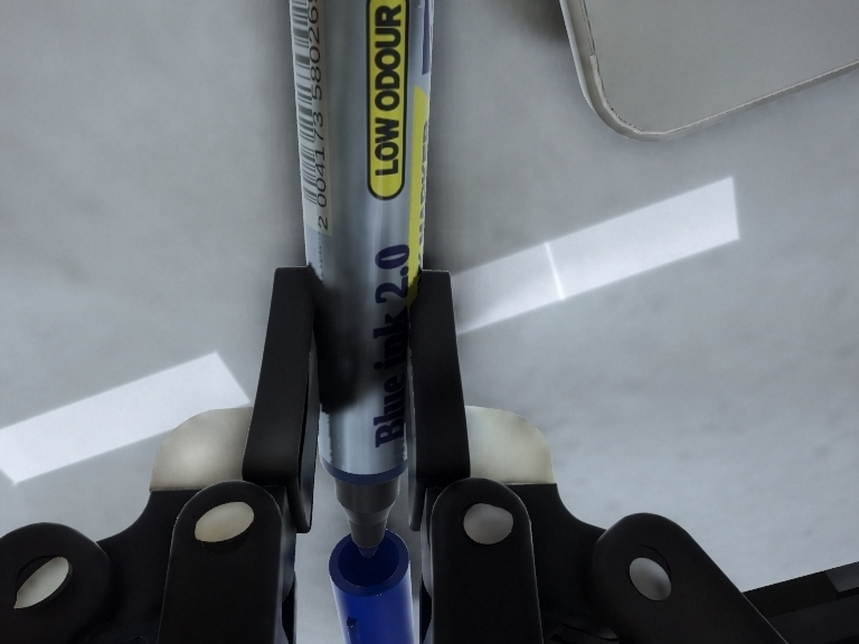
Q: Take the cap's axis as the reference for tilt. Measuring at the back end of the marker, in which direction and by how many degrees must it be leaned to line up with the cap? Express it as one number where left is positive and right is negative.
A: +5°

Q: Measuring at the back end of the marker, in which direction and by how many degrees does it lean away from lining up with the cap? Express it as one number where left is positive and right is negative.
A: -5°

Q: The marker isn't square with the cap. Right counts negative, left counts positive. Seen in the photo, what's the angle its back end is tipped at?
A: -5°
